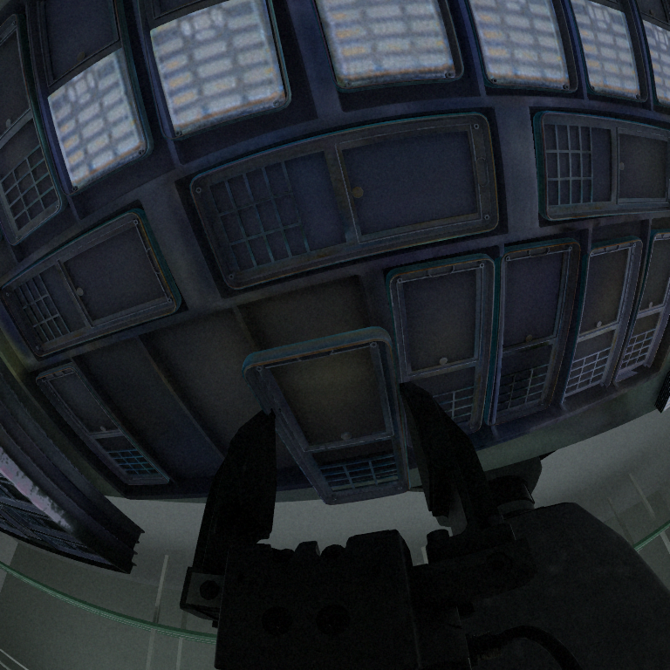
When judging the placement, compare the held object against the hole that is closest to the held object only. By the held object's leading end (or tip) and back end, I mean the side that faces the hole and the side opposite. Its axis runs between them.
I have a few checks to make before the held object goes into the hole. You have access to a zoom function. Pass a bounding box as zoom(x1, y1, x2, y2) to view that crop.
zoom(160, 210, 560, 610)
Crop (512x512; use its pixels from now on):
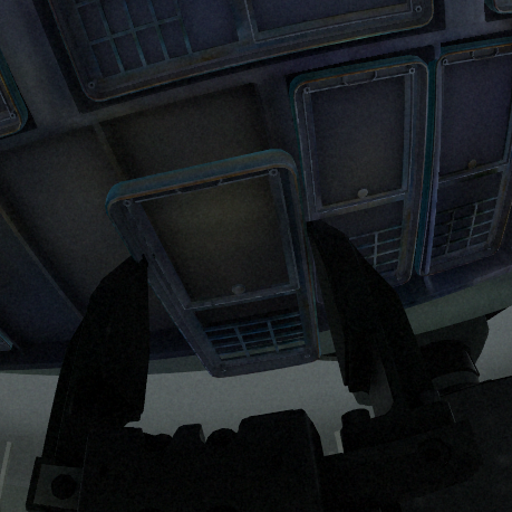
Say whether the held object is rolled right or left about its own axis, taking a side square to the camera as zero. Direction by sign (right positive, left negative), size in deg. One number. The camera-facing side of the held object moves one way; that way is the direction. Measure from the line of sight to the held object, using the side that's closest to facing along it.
-8
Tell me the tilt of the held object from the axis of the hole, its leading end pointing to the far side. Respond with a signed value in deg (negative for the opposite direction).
-5
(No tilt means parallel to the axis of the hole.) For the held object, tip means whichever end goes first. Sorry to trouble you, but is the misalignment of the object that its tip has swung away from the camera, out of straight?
No
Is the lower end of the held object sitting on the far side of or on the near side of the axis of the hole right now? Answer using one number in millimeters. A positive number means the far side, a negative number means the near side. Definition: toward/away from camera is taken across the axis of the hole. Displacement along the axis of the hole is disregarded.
-3
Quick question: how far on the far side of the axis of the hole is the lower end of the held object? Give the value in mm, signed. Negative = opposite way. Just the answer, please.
-3
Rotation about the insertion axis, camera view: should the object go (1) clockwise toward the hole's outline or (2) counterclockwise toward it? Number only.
2
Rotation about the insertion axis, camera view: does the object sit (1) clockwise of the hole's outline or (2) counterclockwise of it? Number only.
1
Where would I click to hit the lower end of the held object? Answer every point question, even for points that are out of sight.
[239, 290]
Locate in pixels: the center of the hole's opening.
[225, 240]
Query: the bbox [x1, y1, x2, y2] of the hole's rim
[97, 77, 310, 335]
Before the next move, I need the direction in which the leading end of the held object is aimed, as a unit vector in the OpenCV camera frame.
[-0.06, -0.61, 0.79]
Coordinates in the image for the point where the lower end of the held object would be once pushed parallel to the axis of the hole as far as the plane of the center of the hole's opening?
[233, 234]
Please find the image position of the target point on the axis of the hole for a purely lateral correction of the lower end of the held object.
[230, 296]
